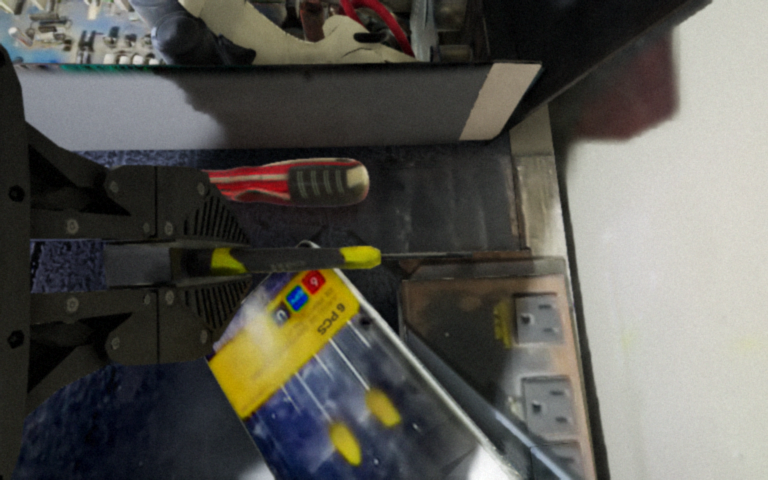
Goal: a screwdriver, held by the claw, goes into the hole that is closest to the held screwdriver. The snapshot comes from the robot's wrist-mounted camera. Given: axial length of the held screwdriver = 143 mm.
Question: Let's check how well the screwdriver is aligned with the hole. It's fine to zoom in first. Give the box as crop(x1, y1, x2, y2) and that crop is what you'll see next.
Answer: crop(180, 190, 310, 320)
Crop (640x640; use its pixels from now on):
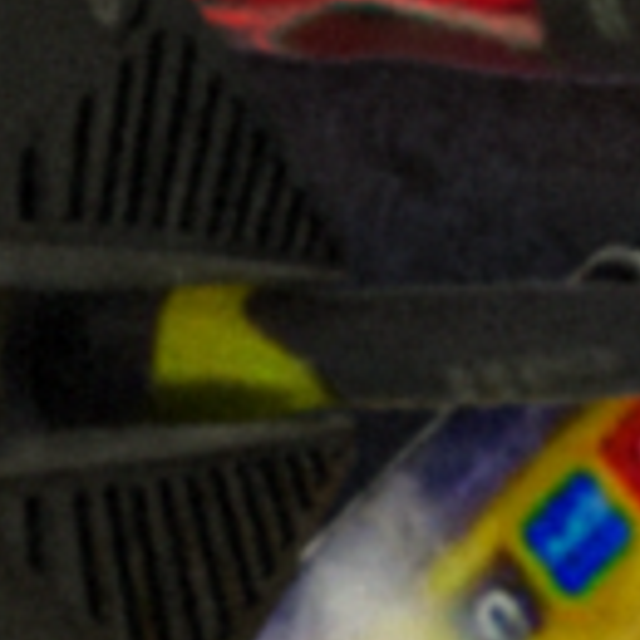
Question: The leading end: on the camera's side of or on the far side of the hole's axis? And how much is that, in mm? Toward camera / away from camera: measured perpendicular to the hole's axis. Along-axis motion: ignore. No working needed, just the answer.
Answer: Far side, 2.7 mm
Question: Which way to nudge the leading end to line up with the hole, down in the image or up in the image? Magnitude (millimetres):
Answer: Up, 0.2 mm
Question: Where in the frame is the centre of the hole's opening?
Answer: (40, 357)
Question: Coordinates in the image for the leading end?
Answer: (58, 359)
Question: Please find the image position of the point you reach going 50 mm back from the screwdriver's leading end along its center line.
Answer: (552, 345)
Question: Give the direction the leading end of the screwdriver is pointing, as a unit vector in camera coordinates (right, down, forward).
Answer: [-1.00, 0.03, -0.05]
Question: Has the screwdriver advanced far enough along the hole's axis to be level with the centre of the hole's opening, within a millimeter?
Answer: Yes
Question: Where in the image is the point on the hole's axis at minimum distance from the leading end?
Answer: (46, 357)
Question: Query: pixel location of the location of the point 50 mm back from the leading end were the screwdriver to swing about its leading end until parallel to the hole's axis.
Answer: (552, 339)
